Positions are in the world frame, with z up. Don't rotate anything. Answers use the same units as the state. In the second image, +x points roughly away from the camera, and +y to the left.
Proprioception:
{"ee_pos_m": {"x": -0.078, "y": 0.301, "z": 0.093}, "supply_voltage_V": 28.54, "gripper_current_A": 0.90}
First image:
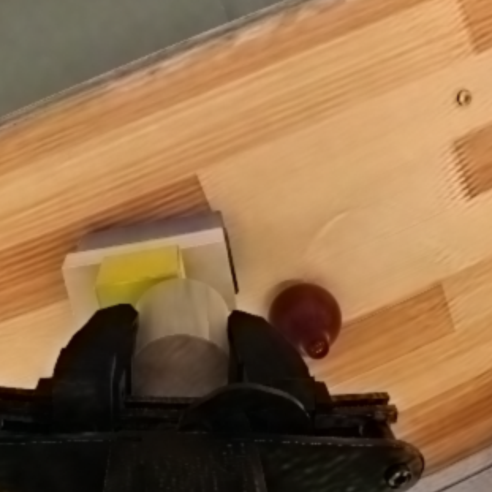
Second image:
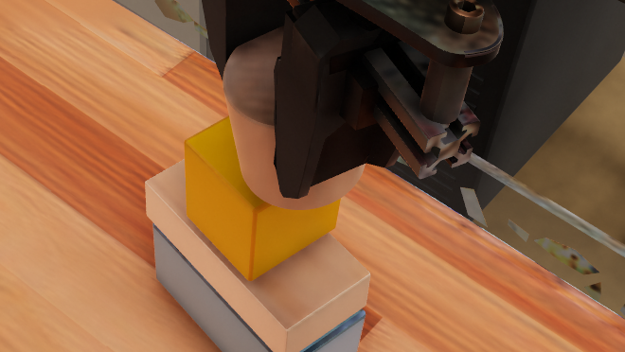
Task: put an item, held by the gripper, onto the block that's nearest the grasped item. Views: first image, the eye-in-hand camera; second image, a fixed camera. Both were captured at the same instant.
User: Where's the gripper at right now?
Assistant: {"x": -0.078, "y": 0.301, "z": 0.093}
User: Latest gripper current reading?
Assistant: 0.90 A
